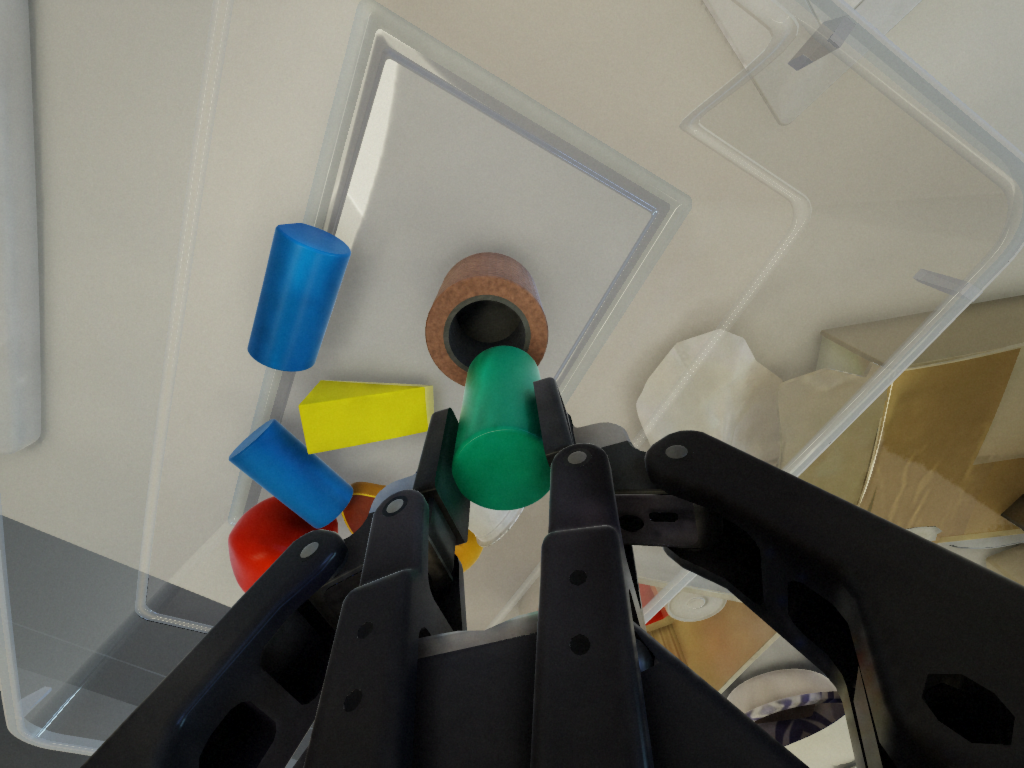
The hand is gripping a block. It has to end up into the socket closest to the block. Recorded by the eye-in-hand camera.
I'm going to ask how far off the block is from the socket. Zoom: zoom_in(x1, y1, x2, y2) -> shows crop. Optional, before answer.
zoom_in(340, 260, 660, 580)
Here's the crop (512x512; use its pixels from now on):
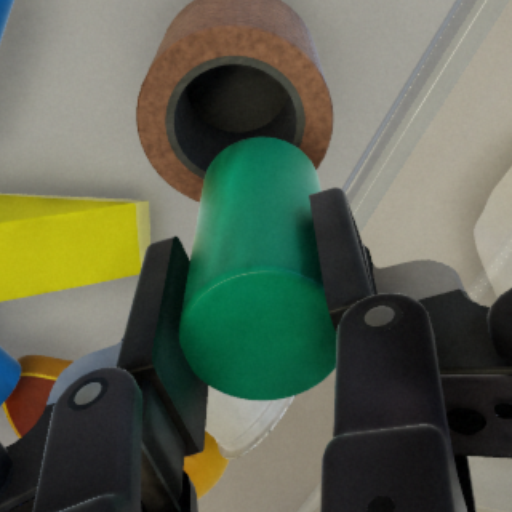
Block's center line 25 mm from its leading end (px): (261, 239)
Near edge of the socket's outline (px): (235, 64)
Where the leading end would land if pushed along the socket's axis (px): (261, 176)
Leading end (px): (261, 188)
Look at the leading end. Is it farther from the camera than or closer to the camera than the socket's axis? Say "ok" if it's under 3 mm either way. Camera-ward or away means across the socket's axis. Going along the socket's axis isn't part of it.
Farther
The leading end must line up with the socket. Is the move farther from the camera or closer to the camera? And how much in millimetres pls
14 mm closer
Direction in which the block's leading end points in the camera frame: [-0.02, -0.46, 0.89]
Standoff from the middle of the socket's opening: 7 mm
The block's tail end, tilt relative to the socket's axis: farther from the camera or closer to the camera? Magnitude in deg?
1 degree closer
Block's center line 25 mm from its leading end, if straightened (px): (262, 241)
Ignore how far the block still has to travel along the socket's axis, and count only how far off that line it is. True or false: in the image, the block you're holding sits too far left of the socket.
False
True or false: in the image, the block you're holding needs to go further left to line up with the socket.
True
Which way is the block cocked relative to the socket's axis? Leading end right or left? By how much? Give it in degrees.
0 degrees
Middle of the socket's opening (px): (235, 124)
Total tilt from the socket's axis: 1 degree
